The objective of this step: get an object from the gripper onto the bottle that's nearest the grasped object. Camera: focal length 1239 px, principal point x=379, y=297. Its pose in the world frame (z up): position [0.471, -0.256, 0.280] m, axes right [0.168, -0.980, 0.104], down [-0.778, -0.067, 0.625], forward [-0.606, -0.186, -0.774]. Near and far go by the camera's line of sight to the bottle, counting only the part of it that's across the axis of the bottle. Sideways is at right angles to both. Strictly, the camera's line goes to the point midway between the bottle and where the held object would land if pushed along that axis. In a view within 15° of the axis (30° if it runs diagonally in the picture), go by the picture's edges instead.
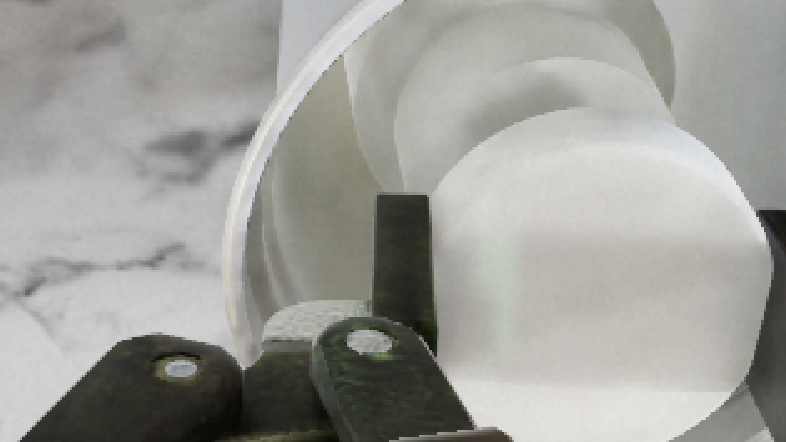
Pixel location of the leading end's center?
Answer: x=578, y=269

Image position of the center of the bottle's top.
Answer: x=544, y=183

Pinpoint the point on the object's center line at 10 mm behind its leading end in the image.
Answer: x=591, y=303

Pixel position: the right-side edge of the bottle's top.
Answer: x=679, y=131

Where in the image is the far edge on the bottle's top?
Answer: x=581, y=282

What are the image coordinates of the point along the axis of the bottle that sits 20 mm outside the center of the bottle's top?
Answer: x=575, y=265

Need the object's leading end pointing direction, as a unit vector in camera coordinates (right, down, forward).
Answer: [-0.02, -0.47, 0.88]

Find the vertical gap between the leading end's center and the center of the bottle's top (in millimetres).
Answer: 17.5 mm

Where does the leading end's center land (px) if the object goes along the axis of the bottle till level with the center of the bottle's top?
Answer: x=551, y=197

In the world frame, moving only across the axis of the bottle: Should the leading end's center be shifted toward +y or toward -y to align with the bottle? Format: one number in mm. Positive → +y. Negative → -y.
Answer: 1.7

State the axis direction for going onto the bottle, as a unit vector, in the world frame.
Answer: [0.00, 0.00, -1.00]

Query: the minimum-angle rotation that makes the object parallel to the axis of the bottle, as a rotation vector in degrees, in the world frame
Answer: [7, -10, 0]

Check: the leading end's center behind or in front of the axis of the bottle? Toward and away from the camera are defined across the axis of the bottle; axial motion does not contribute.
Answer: Behind

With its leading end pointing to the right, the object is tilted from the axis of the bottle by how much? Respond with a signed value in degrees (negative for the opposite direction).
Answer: 1

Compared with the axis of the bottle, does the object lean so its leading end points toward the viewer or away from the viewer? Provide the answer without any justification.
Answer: Away

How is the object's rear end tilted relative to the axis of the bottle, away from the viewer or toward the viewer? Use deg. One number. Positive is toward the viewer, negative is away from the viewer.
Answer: 12

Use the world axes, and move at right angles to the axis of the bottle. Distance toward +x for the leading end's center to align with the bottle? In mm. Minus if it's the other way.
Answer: 2.4

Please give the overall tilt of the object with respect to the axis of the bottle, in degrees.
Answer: 12°
